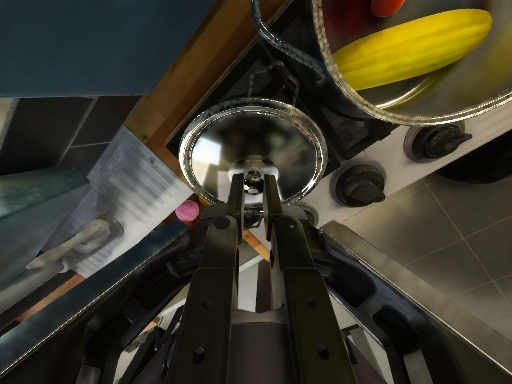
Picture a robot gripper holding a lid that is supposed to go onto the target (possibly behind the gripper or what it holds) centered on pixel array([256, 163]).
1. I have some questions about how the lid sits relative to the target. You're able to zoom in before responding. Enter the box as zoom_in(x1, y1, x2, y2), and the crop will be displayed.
zoom_in(140, 60, 360, 280)
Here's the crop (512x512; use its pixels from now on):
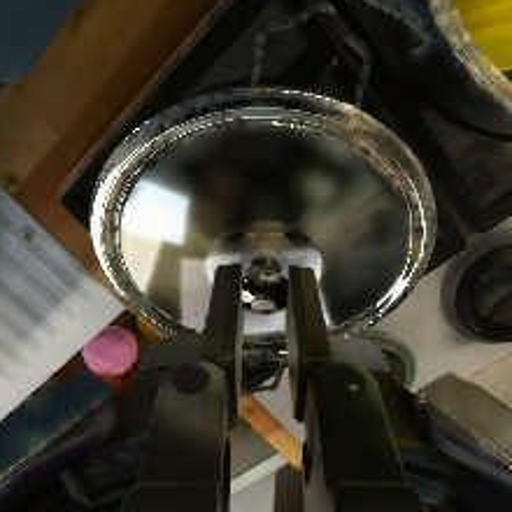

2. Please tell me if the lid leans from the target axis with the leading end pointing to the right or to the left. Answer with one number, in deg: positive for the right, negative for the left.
-5

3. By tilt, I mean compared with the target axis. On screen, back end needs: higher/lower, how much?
Higher, 26°

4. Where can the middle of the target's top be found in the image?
(270, 241)

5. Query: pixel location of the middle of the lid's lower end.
(263, 259)

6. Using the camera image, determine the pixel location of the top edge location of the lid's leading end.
(261, 105)

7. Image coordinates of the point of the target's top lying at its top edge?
(270, 82)

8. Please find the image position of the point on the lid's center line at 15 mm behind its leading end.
(263, 296)

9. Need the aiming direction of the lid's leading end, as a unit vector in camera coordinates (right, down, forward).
[-0.01, -0.77, 0.64]

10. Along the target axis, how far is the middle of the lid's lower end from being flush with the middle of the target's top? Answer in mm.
Can't tell exactly from nearly end-on: about 18 to 33 mm. A side view would help.

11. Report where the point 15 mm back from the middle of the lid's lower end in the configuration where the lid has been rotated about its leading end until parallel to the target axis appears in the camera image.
(257, 275)
